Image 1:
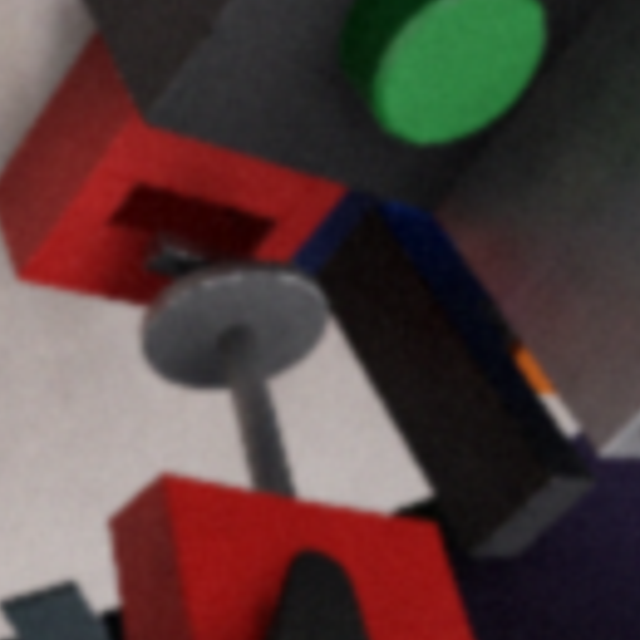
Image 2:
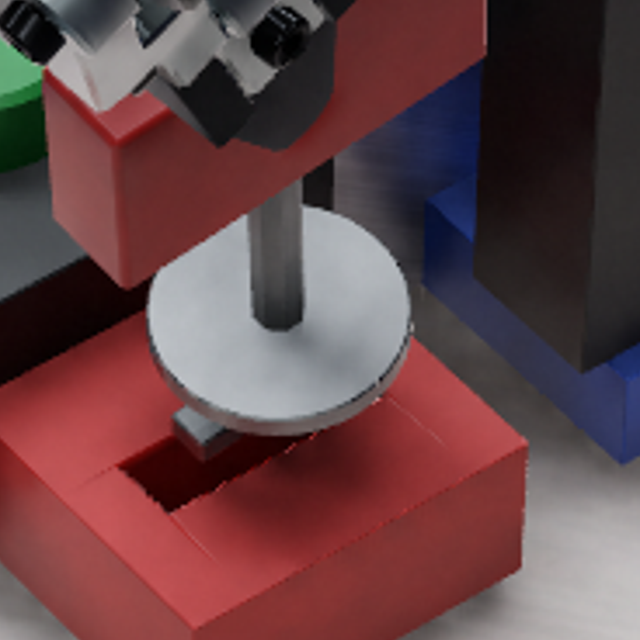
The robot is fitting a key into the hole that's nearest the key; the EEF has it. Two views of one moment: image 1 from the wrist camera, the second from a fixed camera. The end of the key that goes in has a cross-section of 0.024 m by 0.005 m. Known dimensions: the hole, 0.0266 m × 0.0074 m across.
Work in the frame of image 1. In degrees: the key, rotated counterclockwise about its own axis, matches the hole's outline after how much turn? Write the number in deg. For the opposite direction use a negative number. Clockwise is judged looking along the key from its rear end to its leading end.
-0.8

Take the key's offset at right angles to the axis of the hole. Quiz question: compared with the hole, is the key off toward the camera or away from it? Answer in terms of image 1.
Away from it

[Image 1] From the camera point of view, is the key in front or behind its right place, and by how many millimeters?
Behind, 3 mm

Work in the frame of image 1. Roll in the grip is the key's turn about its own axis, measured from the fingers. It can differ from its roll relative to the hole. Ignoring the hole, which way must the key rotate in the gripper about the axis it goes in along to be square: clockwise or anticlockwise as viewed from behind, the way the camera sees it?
anticlockwise

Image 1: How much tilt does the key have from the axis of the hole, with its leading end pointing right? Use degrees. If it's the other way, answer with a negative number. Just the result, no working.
9.9

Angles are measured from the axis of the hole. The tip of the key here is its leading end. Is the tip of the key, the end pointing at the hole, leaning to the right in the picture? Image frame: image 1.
Yes

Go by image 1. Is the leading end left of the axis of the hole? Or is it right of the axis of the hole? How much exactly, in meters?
0.000 m
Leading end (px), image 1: [216, 255]
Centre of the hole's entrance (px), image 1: [197, 222]
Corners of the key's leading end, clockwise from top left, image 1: [158, 222], [288, 266], [270, 284], [140, 242]
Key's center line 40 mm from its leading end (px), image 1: [274, 492]
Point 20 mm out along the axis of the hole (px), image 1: [248, 323]
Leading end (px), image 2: [282, 394]
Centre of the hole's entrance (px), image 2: [252, 429]
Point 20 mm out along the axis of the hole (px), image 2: [254, 290]
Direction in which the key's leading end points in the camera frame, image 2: [0.07, 0.57, 0.82]
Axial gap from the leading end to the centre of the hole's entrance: 0.005 m
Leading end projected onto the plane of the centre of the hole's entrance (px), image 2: [281, 426]
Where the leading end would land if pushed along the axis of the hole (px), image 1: [205, 232]

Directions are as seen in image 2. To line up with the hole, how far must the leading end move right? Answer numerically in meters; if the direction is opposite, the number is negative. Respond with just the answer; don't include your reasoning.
-0.003

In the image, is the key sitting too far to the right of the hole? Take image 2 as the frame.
Yes
